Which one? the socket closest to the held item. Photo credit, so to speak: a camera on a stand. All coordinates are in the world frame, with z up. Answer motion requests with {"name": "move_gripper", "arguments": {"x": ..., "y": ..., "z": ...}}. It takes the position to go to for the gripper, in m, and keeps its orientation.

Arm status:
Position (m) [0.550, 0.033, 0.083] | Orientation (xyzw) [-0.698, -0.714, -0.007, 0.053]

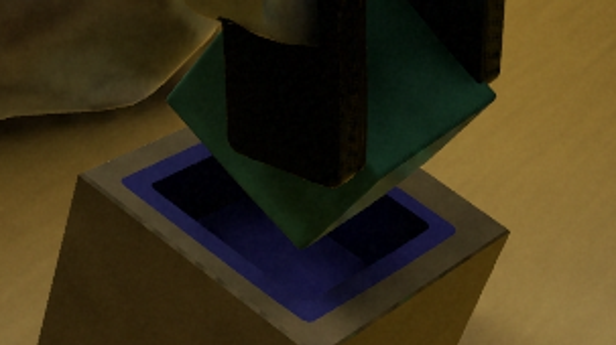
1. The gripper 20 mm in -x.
{"name": "move_gripper", "arguments": {"x": 0.530, "y": 0.033, "z": 0.083}}
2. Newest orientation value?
[-0.698, -0.714, -0.007, 0.053]
